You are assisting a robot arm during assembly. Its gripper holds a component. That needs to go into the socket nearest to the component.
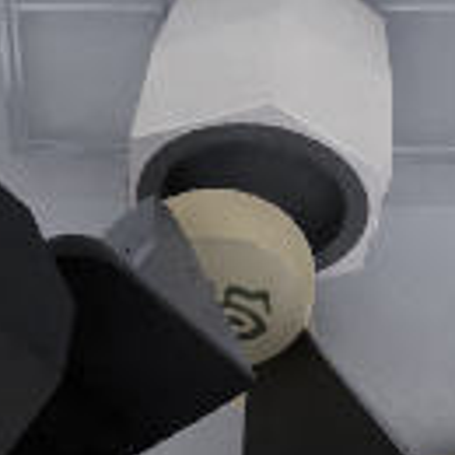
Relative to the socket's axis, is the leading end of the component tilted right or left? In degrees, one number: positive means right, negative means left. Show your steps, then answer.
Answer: Leading end at [218, 259]
10 mm back along its center line: [214, 293]
If it were straight, that would be at [211, 300]
The difference has a component of 2.2 px right
At about 5.47 px/mm, that's 2.2 / 5.47 = 0.4 mm
Its back end leans asin(0.4 / 10) = 2° that way, so its leading end points left
Final answer: -2
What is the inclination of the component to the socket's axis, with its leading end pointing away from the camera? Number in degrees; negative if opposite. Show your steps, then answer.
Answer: If it were straight, the component would be seen about 50° from end-on
It's seen about 40° from end-on
Its back end leans 50 - 40 = 10° toward the camera, so its leading end points away from the camera
Final answer: +10
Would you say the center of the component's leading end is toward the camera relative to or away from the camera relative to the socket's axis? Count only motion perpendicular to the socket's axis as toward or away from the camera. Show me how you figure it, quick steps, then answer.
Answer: Leading end at [218, 259], socket at [251, 208]
Gap along the axis ≈ 16.4 mm
Pushed straight in, it lands at [228, 197]
Its miss has a component of 7.6 px toward the camera
Scale that way ≈ 3.34 px/mm
Offset = 7.6 / 3.34 = 2.3 mm
Final answer: toward
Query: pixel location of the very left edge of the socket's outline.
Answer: [158, 195]
